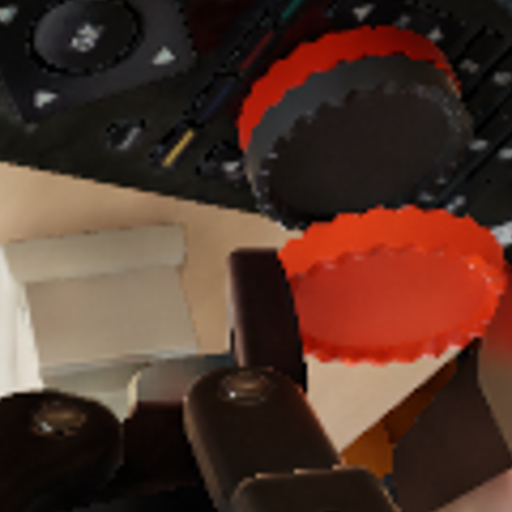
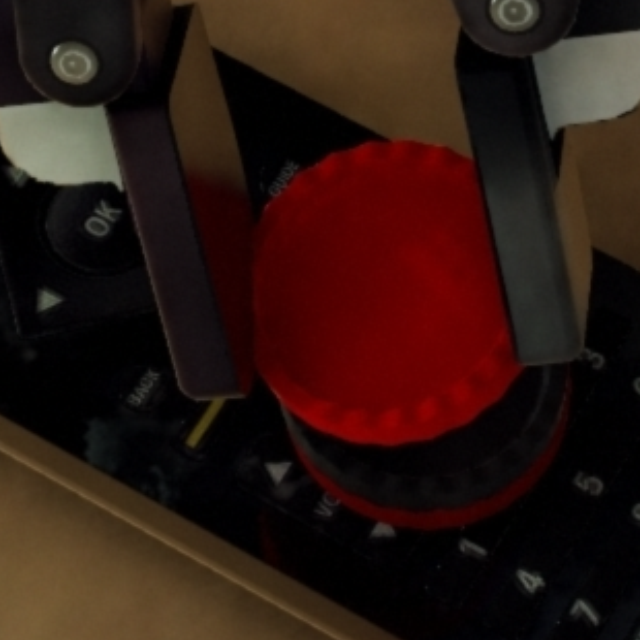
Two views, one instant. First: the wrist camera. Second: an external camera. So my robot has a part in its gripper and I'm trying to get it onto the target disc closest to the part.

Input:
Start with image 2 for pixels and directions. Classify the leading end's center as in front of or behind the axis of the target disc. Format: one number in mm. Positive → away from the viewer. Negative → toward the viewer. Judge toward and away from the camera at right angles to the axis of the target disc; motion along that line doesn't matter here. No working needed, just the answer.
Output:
-1.1
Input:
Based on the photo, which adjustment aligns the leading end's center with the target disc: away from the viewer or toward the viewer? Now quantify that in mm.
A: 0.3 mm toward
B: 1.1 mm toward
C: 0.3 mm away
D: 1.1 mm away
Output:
D
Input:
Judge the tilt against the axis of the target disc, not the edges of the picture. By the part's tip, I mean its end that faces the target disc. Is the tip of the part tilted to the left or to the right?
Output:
The tip is tilted to the right.
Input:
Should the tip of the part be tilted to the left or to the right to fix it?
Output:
The tip should be tilted to the left.
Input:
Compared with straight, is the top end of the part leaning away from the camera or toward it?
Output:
Toward
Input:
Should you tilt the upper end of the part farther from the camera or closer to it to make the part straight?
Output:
farther
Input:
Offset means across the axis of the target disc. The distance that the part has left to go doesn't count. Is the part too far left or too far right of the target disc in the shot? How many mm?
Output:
Left, 3.1 mm
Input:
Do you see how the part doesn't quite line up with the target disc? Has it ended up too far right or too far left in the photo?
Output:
It's ended up too far left.
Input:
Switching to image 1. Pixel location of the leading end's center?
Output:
(384, 271)
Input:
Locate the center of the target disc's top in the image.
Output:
(366, 165)
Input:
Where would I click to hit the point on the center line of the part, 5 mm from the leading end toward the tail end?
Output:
(387, 304)
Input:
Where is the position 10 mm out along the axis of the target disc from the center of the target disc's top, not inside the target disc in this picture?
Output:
(389, 220)
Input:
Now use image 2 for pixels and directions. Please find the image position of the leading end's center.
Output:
(396, 302)
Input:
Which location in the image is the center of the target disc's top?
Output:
(422, 358)
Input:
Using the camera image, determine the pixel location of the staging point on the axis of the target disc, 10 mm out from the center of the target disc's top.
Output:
(424, 322)
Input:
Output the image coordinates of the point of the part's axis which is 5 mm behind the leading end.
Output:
(387, 286)
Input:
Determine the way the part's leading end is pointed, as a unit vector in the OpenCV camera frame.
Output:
[0.24, 0.30, 0.92]
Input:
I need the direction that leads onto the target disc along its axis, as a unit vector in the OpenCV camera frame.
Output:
[0.02, 0.37, 0.93]
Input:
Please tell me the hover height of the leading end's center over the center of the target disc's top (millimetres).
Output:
17.5 mm
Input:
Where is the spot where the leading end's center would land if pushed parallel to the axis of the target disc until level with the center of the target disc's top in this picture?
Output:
(394, 366)
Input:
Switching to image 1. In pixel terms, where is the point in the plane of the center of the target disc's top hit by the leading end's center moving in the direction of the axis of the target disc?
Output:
(344, 173)
